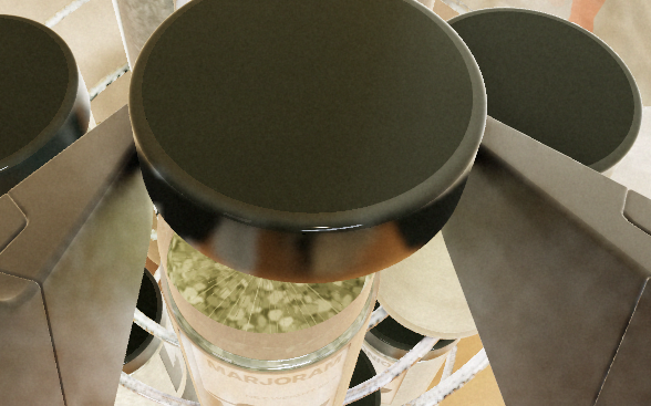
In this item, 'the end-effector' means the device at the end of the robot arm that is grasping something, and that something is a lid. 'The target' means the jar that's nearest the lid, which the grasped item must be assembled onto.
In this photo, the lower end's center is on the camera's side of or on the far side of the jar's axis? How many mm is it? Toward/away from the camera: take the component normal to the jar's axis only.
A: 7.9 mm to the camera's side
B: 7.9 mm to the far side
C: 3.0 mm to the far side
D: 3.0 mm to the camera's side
D
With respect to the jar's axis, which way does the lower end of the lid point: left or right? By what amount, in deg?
0.6° left
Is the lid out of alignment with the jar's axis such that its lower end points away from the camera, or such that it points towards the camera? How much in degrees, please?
5.1° towards
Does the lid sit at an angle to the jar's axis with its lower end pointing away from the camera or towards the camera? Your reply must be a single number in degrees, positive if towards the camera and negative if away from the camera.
+5.1
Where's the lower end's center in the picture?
[300, 139]
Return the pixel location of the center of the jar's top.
[269, 250]
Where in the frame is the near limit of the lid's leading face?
[301, 284]
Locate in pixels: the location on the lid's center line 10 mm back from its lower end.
[304, 89]
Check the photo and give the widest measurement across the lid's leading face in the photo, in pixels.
327
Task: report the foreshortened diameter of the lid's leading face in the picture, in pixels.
251
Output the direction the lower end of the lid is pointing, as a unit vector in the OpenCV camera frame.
[0.03, 0.64, 0.77]
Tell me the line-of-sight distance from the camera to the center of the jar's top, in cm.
13.4 cm
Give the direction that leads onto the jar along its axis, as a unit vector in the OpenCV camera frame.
[0.05, 0.57, 0.82]
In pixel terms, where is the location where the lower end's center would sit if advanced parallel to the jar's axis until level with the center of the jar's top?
[294, 265]
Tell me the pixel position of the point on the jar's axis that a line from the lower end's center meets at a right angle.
[266, 121]
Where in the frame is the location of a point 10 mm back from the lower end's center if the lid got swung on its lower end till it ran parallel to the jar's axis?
[303, 94]
